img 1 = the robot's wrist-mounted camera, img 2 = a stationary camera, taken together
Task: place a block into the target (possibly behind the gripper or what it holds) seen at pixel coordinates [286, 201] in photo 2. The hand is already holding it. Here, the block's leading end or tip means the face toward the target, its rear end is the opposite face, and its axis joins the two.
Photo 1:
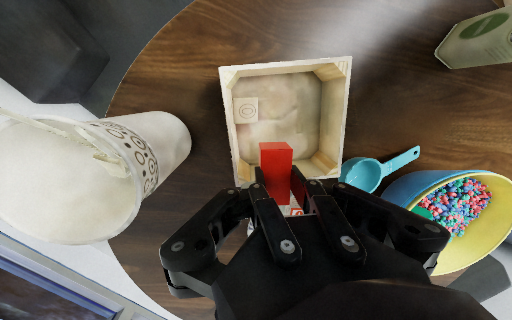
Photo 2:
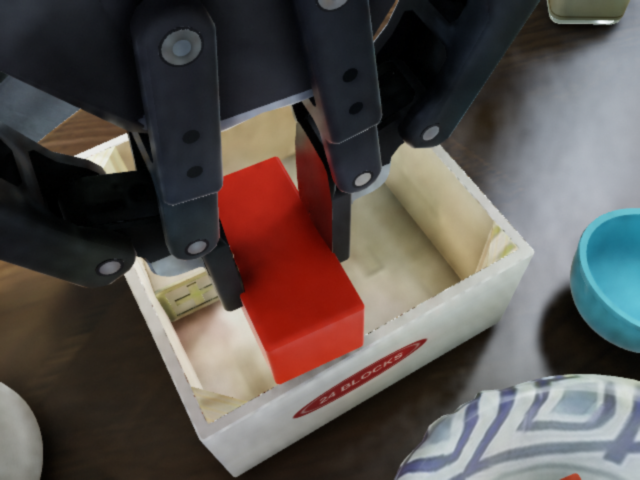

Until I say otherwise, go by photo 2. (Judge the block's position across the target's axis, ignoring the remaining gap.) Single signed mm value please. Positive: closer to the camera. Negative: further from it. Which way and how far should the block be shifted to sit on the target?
-43.2
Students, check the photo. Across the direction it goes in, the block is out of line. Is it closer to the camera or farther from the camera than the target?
Closer
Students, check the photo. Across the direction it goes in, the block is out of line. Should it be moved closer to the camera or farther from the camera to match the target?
Farther
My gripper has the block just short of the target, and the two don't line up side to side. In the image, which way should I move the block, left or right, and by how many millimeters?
Right, 7.1 mm
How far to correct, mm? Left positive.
-7.1 mm
